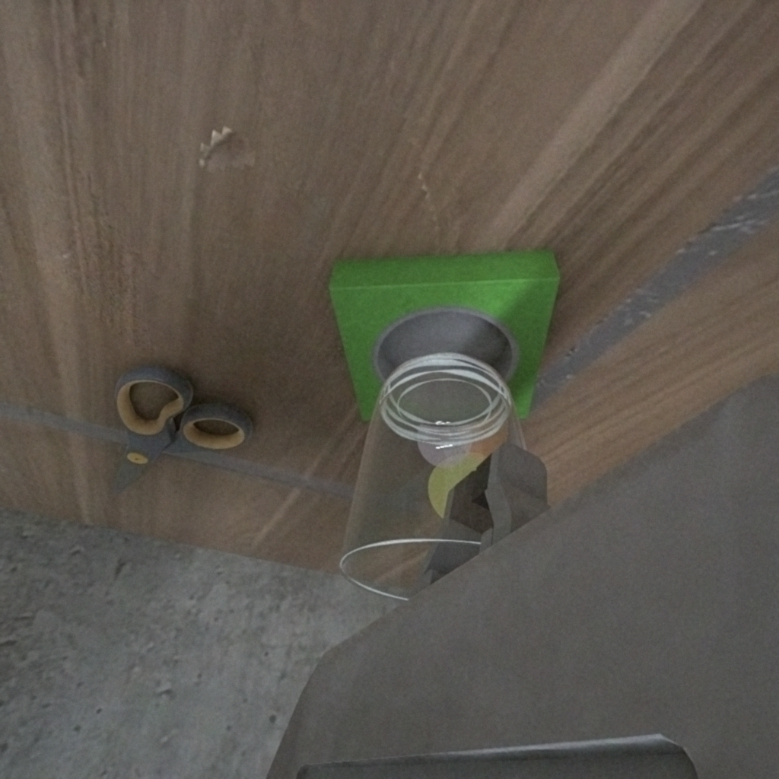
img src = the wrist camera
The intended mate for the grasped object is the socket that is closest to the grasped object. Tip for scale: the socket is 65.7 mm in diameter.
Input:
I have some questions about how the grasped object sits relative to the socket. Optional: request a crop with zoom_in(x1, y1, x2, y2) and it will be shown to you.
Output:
zoom_in(290, 280, 640, 630)
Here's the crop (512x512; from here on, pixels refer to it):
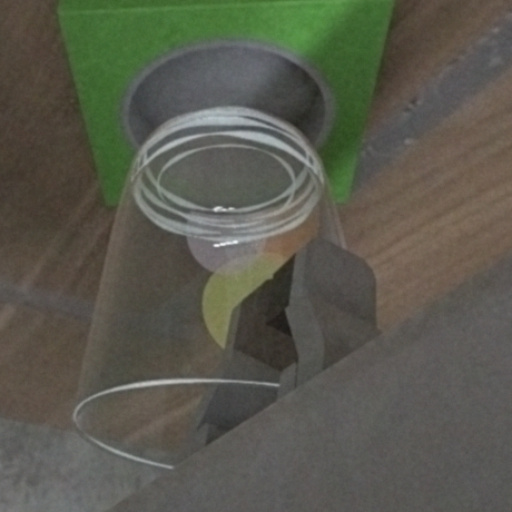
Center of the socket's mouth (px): (225, 120)
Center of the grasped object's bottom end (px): (225, 160)
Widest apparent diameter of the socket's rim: 197 px
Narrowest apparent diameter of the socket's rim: 133 px
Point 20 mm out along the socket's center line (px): (226, 167)
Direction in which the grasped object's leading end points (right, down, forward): [0.08, -0.78, 0.62]
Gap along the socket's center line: 10 mm
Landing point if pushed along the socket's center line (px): (225, 137)

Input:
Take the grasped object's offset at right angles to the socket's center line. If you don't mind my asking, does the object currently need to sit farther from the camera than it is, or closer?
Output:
closer

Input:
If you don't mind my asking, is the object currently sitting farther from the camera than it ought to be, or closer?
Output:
farther

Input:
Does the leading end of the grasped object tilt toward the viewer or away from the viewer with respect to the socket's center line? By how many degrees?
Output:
0.3° toward

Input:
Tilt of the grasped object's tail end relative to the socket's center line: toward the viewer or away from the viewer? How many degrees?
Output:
0.3° away

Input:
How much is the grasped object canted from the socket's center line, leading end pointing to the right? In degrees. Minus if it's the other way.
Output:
1.1
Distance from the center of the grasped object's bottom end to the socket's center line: 9 mm
